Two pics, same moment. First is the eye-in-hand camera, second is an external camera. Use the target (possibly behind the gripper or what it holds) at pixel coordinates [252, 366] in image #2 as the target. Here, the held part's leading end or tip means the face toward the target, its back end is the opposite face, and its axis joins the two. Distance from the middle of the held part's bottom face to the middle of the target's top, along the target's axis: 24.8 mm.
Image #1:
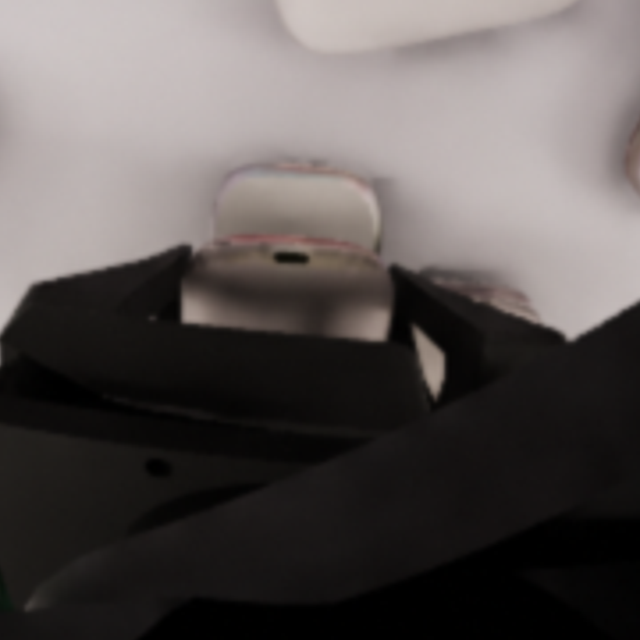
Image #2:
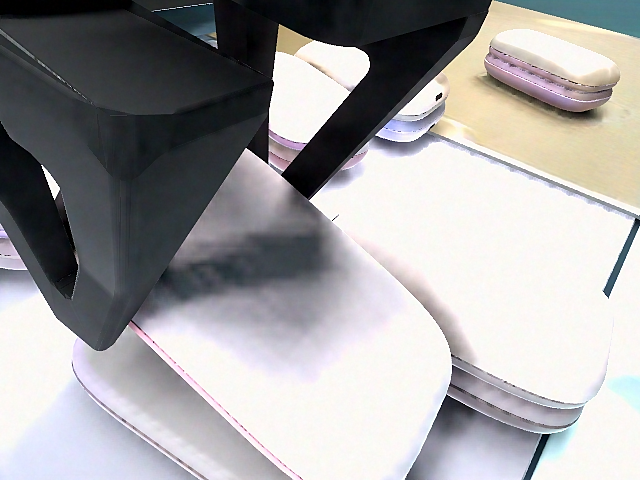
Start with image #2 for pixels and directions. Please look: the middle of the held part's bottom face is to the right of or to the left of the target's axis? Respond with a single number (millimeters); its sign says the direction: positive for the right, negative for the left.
0.2
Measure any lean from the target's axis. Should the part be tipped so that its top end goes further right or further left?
left
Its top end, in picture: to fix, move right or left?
left
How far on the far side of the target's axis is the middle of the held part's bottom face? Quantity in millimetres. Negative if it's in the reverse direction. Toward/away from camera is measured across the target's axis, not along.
-1.0
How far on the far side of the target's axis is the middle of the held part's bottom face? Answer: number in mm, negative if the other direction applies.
-1.0
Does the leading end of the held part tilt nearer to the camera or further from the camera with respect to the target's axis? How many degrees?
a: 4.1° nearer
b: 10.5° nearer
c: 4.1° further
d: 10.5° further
d
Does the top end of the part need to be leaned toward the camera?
No
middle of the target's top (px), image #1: (289, 308)
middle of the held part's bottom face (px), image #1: (283, 347)
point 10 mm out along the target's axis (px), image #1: (288, 322)
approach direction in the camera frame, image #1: [0.07, -0.33, 0.94]
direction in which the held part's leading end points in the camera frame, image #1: [0.06, -0.66, 0.75]
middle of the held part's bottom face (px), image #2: (258, 303)
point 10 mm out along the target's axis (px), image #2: (254, 341)
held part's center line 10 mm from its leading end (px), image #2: (275, 280)
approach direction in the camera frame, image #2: [-0.14, 0.79, 0.60]
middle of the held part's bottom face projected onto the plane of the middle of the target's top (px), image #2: (252, 369)
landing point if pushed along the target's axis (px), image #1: (287, 309)
